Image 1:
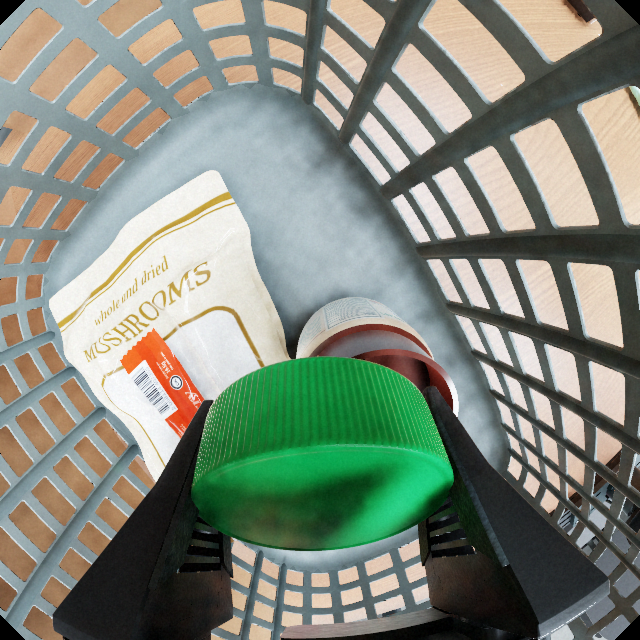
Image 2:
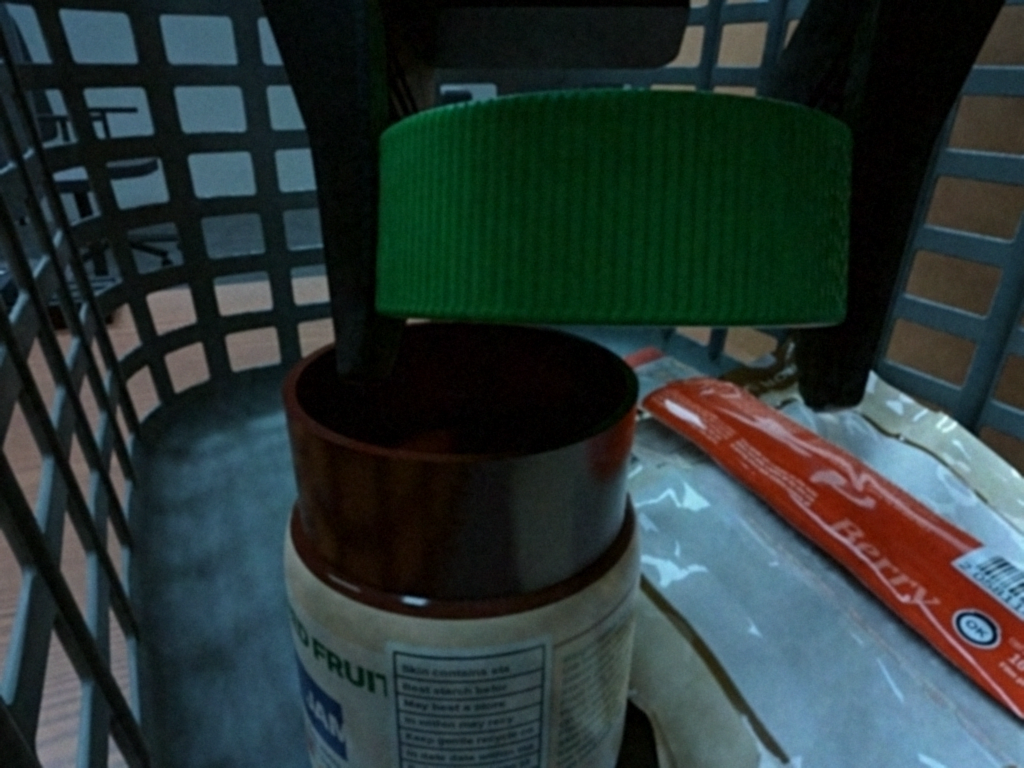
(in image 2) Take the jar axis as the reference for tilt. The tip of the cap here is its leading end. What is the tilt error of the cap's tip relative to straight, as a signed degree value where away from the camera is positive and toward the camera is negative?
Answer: -17°

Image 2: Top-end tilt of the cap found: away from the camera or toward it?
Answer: The top end is tilted 17° away from the camera.

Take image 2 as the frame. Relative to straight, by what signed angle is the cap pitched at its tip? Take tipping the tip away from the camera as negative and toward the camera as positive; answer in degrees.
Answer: +17°

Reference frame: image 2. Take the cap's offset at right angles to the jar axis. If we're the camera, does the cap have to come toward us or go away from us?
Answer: away from us

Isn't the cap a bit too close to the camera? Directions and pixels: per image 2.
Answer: Yes

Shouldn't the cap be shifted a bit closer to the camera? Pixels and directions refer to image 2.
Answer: No

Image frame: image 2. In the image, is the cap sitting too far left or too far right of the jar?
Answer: Right

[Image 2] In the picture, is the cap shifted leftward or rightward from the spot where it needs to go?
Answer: It's shifted rightward.

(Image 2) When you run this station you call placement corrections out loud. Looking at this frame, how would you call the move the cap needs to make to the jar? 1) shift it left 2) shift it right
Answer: 1
